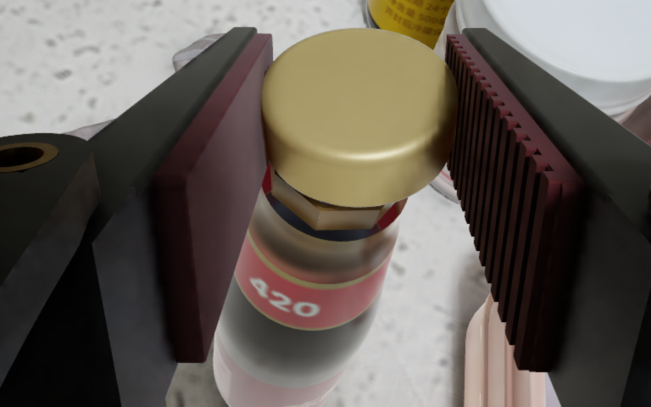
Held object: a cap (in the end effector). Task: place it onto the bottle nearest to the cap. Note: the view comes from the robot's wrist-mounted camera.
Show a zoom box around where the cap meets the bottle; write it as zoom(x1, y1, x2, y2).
zoom(250, 20, 560, 330)
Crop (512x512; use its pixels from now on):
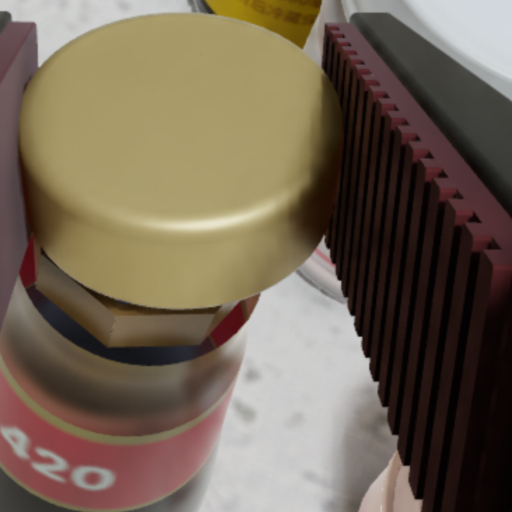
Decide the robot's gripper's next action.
Tilt the cap's upper end 12 deg right and 9 deg towards the camera, pivoting on its bottom. Move the cap 2 mm left. Then slide it straight on.
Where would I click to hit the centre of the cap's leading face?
(177, 191)
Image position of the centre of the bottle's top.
(154, 210)
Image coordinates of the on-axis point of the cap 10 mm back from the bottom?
(179, 121)
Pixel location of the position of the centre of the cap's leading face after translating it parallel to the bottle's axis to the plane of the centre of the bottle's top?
(170, 214)
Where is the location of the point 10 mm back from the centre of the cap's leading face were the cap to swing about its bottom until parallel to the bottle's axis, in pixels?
(195, 137)
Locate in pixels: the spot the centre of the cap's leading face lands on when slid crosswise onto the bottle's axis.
(161, 187)
